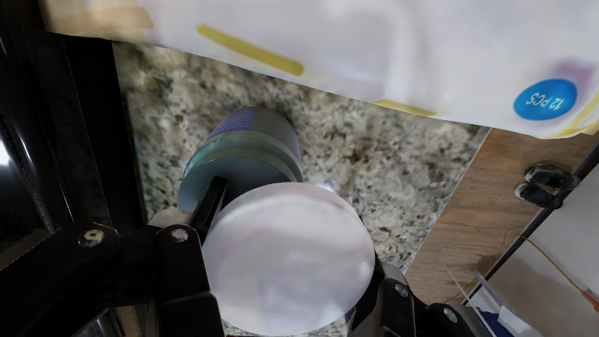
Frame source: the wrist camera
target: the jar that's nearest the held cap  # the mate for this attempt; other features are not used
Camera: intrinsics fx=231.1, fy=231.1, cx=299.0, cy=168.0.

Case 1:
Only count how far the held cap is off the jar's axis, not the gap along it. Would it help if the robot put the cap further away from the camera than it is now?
No
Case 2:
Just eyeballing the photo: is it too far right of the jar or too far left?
It's too far right.
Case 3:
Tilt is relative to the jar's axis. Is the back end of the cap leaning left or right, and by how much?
Right, 2°
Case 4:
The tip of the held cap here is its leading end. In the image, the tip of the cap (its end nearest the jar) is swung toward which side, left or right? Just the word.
left
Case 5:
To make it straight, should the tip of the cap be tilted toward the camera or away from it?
The tip should be tilted 10° toward the camera.
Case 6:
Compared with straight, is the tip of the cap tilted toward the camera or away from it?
The tip is tilted 10° away from the camera.
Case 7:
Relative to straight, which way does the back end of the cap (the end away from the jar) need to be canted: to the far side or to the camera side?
Far side
